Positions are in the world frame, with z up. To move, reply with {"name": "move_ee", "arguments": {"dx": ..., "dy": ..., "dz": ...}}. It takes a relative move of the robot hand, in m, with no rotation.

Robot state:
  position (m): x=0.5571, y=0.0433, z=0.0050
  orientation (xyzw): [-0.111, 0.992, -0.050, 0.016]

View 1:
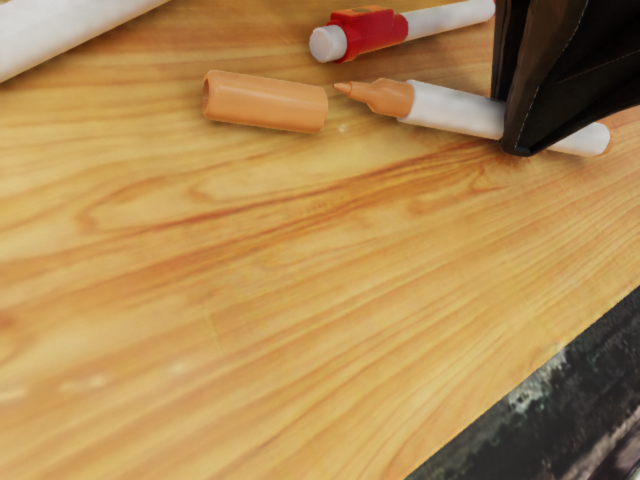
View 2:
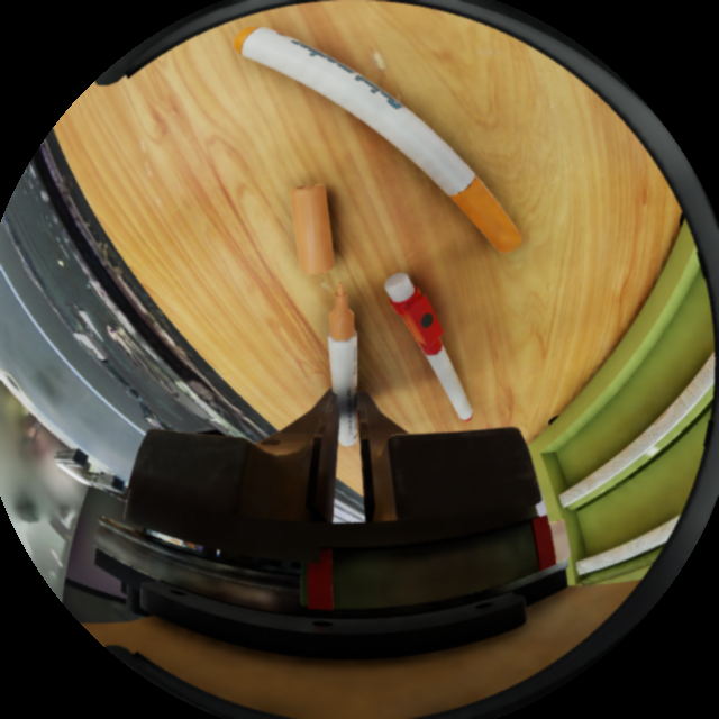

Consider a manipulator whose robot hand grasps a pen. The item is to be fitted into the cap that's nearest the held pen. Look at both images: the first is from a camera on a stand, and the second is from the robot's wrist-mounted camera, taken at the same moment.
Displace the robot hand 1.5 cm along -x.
{"name": "move_ee", "arguments": {"dx": -0.0150, "dy": 0.0000, "dz": 0.0000}}
